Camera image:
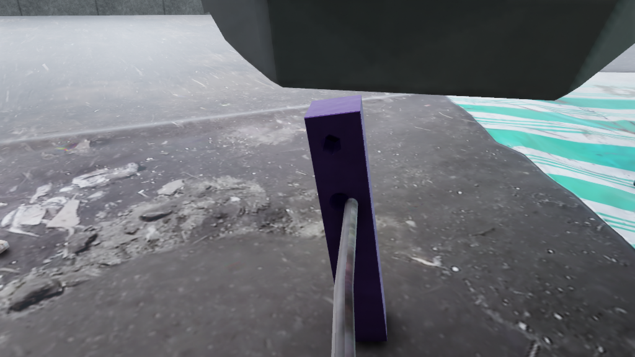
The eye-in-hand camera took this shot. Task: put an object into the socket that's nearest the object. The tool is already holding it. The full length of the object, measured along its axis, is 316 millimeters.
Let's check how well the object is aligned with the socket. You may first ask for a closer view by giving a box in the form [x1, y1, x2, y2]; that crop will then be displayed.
[310, 150, 410, 250]
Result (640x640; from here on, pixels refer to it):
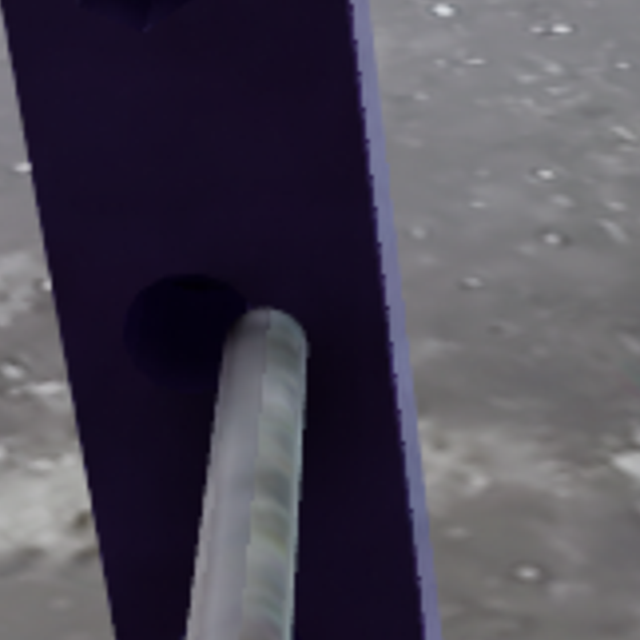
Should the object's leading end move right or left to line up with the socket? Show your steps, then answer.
Leading end at (266, 335), socket at (191, 334)
Gap along the axis ≈ 0.4 mm
Pushed straight in, it lands at (266, 333)
Its miss has a component of 74.7 px right
Scale that way ≈ 11.04 px/mm
Offset = 74.7 / 11.04 = 6.8 mm
Answer: left
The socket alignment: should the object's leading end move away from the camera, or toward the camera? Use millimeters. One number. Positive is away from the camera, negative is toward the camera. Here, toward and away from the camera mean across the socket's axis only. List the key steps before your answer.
Leading end at (266, 335), socket at (191, 334)
Gap along the axis ≈ 0.4 mm
Pushed straight in, it lands at (266, 333)
Its miss has a component of 9.0 px toward the camera
Scale that way ≈ 9.59 px/mm
Offset = 9.0 / 9.59 = 0.9 mm
Answer: 0.9
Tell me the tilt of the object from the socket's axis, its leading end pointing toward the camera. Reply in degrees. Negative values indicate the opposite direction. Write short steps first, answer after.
Leading end at (266, 335)
30 mm back along its center line: (256, 497)
If it were straight, that would be at (251, 519)
The difference has a component of 21.8 px toward the camera
At about 10.55 px/mm, that's 21.8 / 10.55 = 2.1 mm
Its back end leans asin(2.1 / 30) = 4° that way, so its leading end points away from the camera
Answer: -4
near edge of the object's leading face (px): (269, 300)
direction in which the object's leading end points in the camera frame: [0.10, -0.38, 0.92]
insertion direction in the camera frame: [0.12, -0.44, 0.89]
